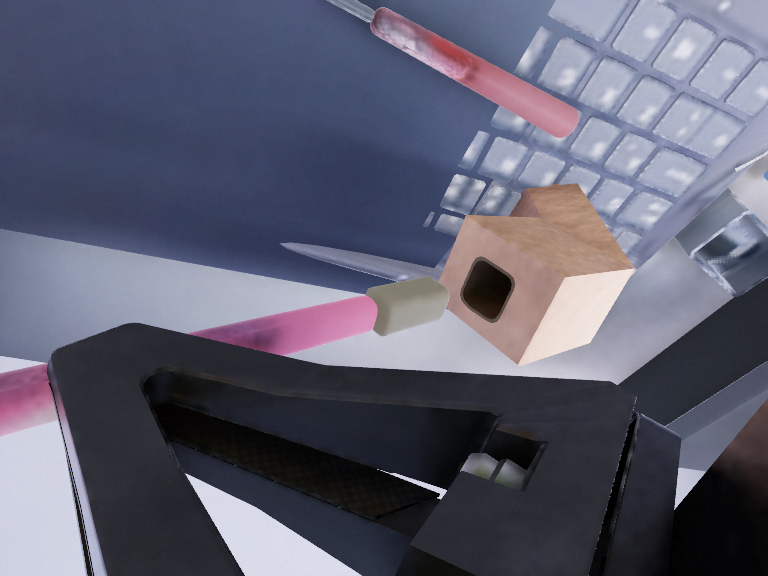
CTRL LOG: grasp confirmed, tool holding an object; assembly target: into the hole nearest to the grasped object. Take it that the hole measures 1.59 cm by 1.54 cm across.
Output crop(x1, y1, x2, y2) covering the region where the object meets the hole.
crop(370, 190, 620, 440)
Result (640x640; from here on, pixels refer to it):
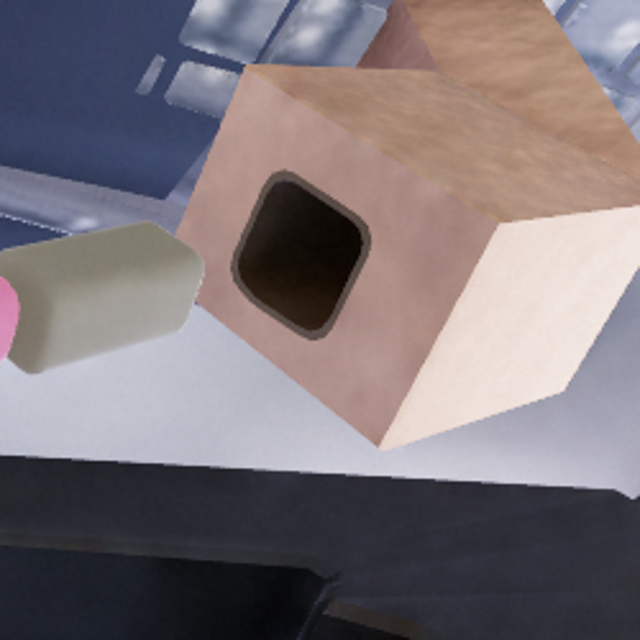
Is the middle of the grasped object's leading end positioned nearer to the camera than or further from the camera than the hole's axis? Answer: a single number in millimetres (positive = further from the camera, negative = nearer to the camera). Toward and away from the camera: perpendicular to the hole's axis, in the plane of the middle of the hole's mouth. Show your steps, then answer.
Leading end at [165, 275], hole at [296, 256]
Gap along the axis ≈ 28.4 mm
Pushed straight in, it lands at [318, 254]
Its miss has a component of 22.1 px nearer to the camera
Scale that way ≈ 6.74 px/mm
Offset = 22.1 / 6.74 = 3.3 mm
Answer: -3.3
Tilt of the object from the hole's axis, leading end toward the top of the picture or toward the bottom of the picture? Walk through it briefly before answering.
Leading end at [165, 275]
20 mm back along its center line: [30, 310]
If it were straight, that would be at [28, 294]
The difference has a component of 16.7 px toward the bottom of the picture
At about 10.33 px/mm, that's 16.7 / 10.33 = 1.6 mm
Its rear end leans asin(1.6 / 20) = 5° that way, so its leading end points toward the top of the picture
Answer: Up
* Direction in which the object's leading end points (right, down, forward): [0.72, -0.16, 0.68]
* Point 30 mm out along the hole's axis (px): [133, 278]
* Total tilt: 5°
